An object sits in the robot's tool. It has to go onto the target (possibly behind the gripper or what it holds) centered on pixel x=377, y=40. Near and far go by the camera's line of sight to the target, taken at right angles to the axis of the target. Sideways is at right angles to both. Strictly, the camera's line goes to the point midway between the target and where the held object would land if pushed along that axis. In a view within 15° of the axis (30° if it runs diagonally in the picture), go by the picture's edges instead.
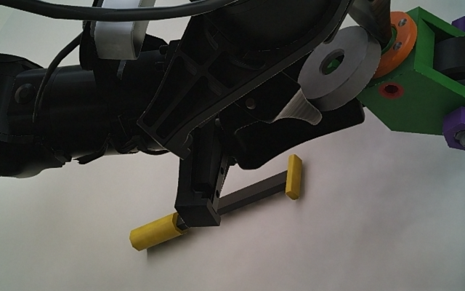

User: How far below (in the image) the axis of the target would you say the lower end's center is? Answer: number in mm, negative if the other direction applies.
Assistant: 24
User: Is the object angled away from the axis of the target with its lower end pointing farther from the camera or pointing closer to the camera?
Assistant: Closer
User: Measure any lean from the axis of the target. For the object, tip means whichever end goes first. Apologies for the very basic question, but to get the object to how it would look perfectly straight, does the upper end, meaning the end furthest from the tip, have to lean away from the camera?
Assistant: No
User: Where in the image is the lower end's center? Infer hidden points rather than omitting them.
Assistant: [344, 74]
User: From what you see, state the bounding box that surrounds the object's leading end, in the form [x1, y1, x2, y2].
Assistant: [309, 37, 381, 111]
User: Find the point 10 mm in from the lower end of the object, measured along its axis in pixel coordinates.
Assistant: [332, 62]
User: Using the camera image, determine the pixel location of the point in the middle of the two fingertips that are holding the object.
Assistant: [337, 68]
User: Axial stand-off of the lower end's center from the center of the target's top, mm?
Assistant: 4 mm
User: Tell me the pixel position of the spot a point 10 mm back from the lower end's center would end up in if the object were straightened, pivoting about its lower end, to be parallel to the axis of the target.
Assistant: [332, 62]
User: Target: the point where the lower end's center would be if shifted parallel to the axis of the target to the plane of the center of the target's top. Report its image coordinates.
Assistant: [349, 79]
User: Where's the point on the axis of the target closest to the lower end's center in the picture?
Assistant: [372, 35]
